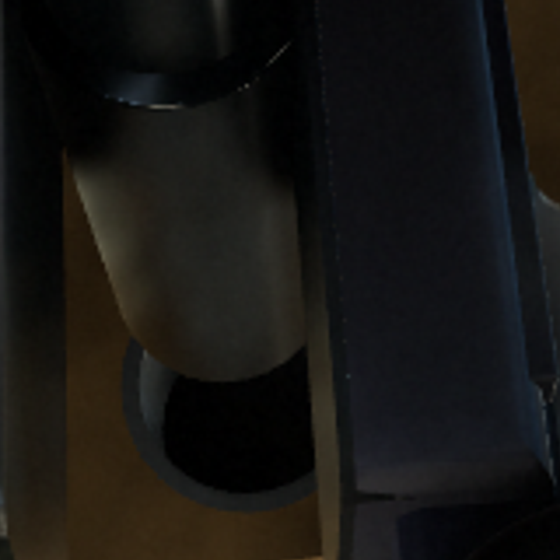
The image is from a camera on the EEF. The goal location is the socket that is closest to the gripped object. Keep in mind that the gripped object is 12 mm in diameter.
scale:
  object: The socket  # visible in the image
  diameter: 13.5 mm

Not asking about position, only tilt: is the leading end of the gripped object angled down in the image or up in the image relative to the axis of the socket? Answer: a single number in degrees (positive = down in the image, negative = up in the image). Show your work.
Leading end at (223, 275)
30 mm back along its center line: (185, 79)
If it were straight, that would be at (170, 96)
The difference has a component of 16.9 px up in the image
At about 21.81 px/mm, that's 16.9 / 21.81 = 0.8 mm
Its back end leans asin(0.8 / 30) = 2° that way, so its leading end points down in the image
Answer: 2

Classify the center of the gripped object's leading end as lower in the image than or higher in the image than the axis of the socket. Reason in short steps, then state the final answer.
Leading end at (223, 275), socket at (247, 380)
Gap along the axis ≈ 17.3 mm
Pushed straight in, it lands at (245, 347)
Its miss has a component of 33.7 px up in the image
Scale that way ≈ 16.2 px/mm
Offset = 33.7 / 16.2 = 2.1 mm
Answer: higher

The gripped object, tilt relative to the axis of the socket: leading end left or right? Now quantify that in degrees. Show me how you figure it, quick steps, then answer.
Leading end at (223, 275)
30 mm back along its center line: (185, 79)
If it were straight, that would be at (170, 96)
The difference has a component of 15.2 px right
At about 22.83 px/mm, that's 15.2 / 22.83 = 0.7 mm
Its back end leans asin(0.7 / 30) = 1° that way, so its leading end points left
Answer: 1° left

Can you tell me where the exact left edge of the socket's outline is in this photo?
(138, 382)

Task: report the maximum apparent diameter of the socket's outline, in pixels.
221

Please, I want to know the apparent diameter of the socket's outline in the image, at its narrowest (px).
214

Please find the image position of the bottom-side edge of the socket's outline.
(246, 493)

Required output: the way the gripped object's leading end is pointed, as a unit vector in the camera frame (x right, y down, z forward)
[0.04, 0.48, 0.88]
